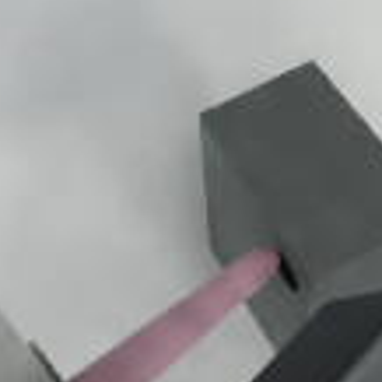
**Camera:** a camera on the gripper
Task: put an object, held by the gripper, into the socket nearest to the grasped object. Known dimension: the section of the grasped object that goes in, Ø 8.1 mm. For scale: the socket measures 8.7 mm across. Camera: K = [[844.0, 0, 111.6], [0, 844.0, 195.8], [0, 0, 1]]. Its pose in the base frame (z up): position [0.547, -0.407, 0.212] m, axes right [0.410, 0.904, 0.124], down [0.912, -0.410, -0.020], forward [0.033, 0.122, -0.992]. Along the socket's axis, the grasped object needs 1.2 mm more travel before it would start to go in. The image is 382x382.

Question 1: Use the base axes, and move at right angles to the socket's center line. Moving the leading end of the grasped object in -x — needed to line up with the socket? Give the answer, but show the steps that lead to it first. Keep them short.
Move down in the image ≈ 3.9 mm, along [0.98, 0.02, 0.19]
Move away from the camera ≈ 3.8 mm, along [0.19, 0.00, -0.98]
x: 3.9 × 0.98 + 3.8 × 0.19 = 4.5 mm
So: No
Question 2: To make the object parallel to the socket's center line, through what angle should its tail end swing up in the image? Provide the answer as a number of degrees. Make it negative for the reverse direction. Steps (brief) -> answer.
Leading end at (274, 252)
30 mm back along its center line: (148, 352)
If it were straight, that would be at (131, 325)
The difference has a component of 32.2 px down in the image
At about 5.61 px/mm, that's 32.2 / 5.61 = 5.7 mm
Its tail end leans asin(5.7 / 30) = 11° that way, so its leading end points up in the image
So: +11
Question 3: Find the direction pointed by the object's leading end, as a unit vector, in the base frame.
[-0.21, 0.98, -0.05]
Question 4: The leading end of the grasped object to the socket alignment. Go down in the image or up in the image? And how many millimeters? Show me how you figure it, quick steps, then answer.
Leading end at (274, 252), socket at (285, 270)
Gap along the axis ≈ 1.2 mm
Pushed straight in, it lands at (280, 249)
Its miss has a component of 21.1 px up in the image
Scale that way ≈ 5.4 px/mm
Offset = 21.1 / 5.4 = 3.9 mm
So: 3.9 mm down
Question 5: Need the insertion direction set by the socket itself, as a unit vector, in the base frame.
[-0.02, 1.00, 0.00]
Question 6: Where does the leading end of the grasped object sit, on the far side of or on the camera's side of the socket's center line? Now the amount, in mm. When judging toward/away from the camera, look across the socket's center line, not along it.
Unclear from this view: probably between 13.0 mm to the camera's side and 2.0 mm to the camera's side. I'd look again from closer, or from another side.
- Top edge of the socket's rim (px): (274, 250)
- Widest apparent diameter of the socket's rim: 47 px
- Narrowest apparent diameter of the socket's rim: 12 px
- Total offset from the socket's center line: 5.5 mm
